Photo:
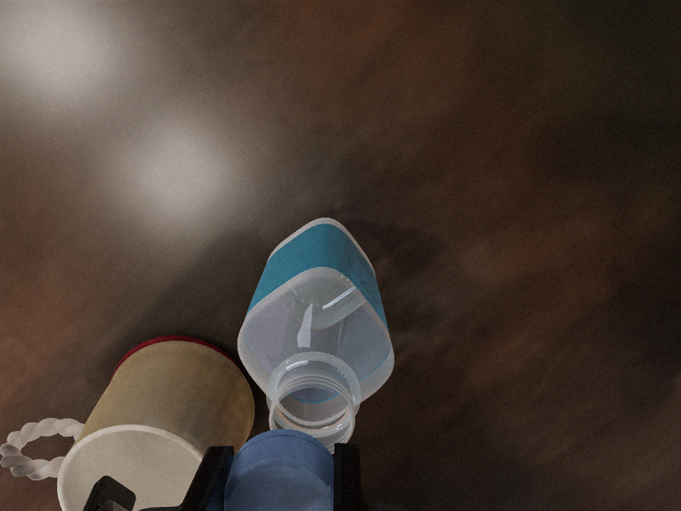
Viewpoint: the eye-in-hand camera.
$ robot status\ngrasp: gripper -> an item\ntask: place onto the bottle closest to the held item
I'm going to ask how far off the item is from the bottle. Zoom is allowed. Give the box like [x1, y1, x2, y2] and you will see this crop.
[170, 281, 400, 511]
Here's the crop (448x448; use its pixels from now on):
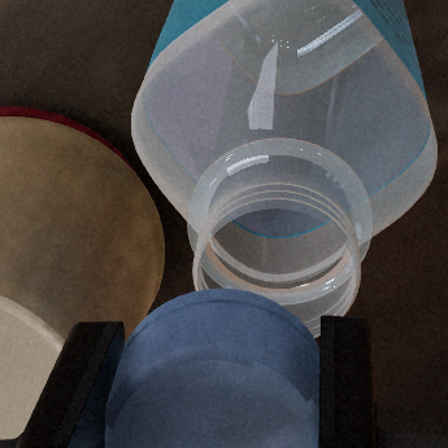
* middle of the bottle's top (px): (276, 276)
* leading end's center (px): (222, 384)
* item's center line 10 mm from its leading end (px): (216, 426)
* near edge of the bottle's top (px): (284, 201)
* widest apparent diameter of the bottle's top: 168 px
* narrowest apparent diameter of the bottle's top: 145 px
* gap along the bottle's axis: 17 mm
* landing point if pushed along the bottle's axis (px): (231, 312)
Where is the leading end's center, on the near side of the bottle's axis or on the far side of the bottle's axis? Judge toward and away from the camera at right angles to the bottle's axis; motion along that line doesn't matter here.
far side
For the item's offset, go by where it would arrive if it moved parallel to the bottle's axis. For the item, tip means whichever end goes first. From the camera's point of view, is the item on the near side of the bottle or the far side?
The far side.
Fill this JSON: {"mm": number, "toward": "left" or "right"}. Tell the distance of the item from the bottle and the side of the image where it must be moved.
{"mm": 7, "toward": "right"}
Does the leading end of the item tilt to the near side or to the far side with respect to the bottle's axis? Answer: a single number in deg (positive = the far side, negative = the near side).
+6
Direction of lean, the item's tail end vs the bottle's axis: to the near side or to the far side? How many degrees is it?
near side, 6°
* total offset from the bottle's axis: 10 mm
